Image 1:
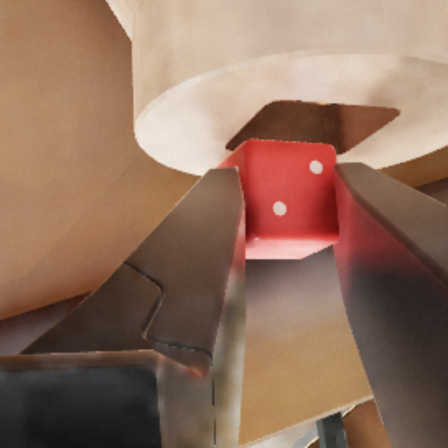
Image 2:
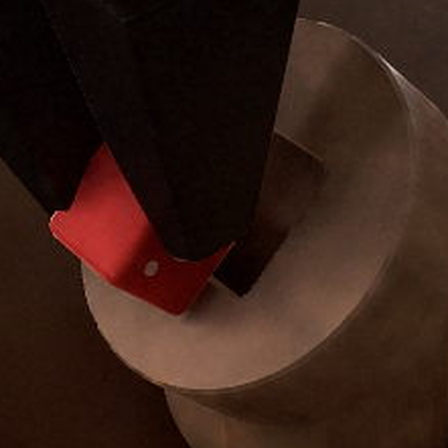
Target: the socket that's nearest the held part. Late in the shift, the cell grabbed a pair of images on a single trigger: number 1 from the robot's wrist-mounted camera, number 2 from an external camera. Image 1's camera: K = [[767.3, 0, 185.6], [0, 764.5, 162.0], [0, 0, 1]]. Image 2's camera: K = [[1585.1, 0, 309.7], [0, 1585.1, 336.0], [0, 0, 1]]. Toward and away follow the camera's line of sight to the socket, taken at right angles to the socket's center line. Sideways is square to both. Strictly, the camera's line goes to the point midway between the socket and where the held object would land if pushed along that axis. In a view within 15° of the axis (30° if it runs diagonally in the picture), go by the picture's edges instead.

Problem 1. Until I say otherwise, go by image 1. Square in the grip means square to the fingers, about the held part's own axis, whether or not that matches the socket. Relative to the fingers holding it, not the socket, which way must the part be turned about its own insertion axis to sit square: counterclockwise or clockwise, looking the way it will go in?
Counterclockwise

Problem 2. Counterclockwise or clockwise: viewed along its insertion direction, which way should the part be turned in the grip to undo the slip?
It should be turned counterclockwise in the grip.

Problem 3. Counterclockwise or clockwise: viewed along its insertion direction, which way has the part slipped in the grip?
It has slipped clockwise in the grip.

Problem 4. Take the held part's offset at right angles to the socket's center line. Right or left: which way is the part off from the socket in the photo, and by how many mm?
Left, 5 mm

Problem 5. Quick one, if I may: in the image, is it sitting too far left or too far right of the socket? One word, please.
left

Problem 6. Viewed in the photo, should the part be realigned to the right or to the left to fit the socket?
Right

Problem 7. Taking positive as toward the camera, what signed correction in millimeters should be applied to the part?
+6 mm

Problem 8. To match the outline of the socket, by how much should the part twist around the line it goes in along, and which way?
Anticlockwise, 2°.

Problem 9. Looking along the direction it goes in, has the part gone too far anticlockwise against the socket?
No

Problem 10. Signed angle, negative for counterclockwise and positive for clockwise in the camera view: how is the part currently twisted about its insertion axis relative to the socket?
2°
